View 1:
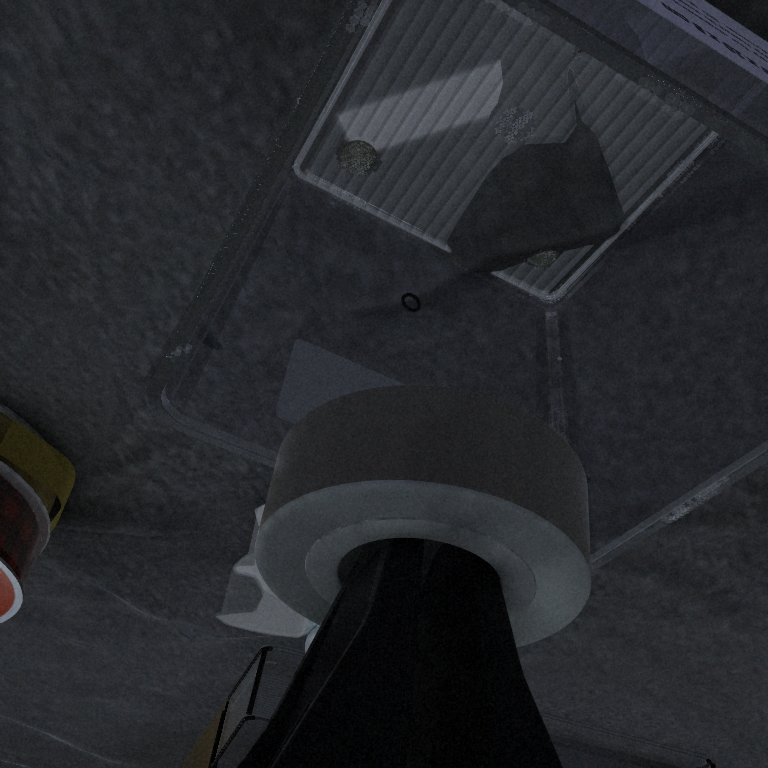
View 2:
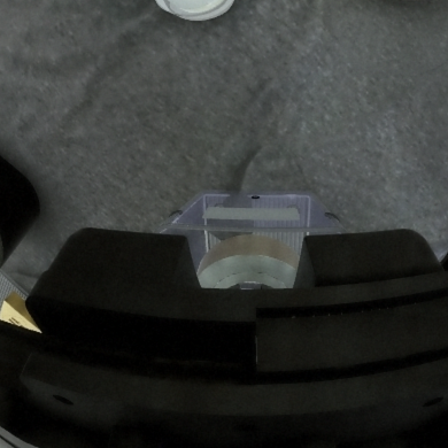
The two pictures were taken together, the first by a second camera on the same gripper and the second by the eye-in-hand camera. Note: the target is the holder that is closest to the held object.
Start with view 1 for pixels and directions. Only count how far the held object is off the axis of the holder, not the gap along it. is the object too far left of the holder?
yes
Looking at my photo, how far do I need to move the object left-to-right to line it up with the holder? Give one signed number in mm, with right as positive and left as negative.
+14 mm
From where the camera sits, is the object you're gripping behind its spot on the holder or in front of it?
Behind
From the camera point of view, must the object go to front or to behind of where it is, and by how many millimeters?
To front, 21 mm
